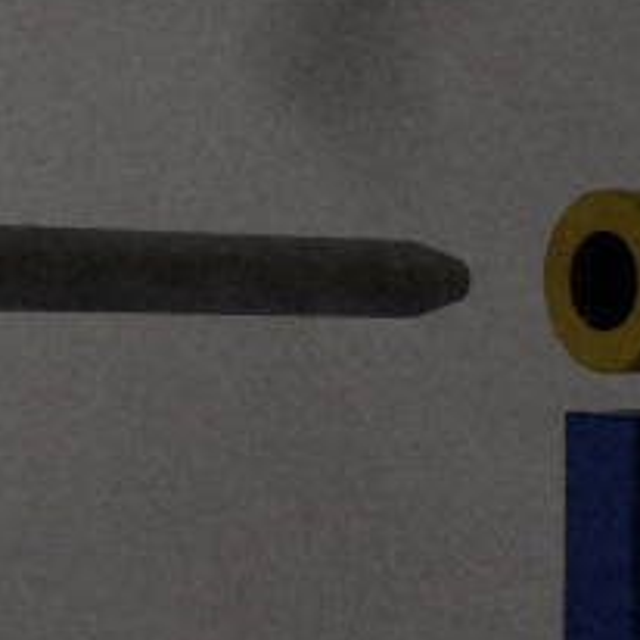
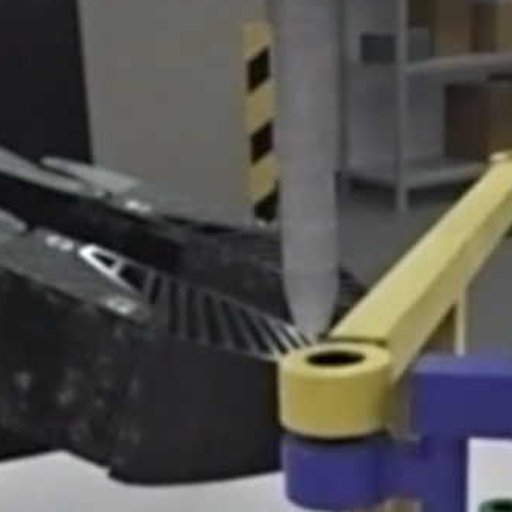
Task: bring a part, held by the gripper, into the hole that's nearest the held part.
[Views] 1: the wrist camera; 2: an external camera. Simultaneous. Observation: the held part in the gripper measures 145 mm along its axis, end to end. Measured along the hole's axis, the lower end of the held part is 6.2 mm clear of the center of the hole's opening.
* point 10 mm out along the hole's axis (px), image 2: x=333, y=279
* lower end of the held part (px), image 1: x=455, y=280
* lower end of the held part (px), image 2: x=313, y=331
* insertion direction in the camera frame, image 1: [0.81, 0.08, 0.58]
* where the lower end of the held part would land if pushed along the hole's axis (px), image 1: x=515, y=280
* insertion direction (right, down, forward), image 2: [0.09, 0.92, 0.38]
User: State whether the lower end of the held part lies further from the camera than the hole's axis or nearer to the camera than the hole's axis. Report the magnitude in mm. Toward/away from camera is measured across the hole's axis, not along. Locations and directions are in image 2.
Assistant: 9.6 mm nearer
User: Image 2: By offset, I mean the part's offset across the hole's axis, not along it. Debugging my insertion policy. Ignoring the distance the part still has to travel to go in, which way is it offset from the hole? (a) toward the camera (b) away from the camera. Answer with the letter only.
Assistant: a
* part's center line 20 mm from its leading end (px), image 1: x=257, y=274
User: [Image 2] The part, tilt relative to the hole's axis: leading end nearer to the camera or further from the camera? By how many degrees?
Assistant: 2° nearer
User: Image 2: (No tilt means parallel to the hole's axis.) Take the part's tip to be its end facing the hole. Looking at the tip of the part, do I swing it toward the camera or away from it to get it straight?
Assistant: Away
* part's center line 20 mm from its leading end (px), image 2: x=305, y=153
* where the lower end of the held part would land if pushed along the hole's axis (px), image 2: x=314, y=382
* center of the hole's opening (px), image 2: x=335, y=358
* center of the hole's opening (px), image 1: x=602, y=280
